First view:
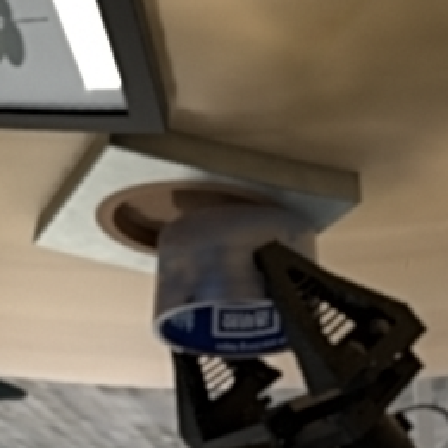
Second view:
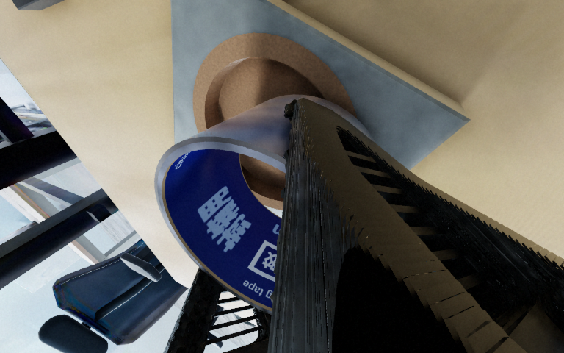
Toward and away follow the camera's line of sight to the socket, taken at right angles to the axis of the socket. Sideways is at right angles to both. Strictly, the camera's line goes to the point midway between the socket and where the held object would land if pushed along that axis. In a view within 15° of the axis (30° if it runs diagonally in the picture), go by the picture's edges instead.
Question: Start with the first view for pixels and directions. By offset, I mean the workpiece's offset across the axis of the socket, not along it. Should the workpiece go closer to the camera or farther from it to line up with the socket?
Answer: Closer
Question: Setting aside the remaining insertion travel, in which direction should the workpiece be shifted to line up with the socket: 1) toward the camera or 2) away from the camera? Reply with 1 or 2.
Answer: 1
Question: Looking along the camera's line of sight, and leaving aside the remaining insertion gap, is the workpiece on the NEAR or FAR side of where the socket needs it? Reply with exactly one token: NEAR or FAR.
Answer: FAR
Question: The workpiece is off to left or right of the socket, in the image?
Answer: Right
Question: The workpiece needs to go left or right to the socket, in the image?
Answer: Left
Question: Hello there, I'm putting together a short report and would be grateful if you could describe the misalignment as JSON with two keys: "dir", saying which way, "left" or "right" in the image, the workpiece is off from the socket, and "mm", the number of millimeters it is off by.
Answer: {"dir": "right", "mm": 23.2}
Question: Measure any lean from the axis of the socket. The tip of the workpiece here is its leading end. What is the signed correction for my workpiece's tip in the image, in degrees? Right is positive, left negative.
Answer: 2°
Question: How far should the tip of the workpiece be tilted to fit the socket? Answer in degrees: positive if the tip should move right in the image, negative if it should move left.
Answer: +2°
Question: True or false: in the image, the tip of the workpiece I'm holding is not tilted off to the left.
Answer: False
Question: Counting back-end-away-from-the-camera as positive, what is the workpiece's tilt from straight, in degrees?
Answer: -4 degrees
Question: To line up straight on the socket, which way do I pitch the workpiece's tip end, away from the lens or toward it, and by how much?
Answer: Toward the lens, 4°
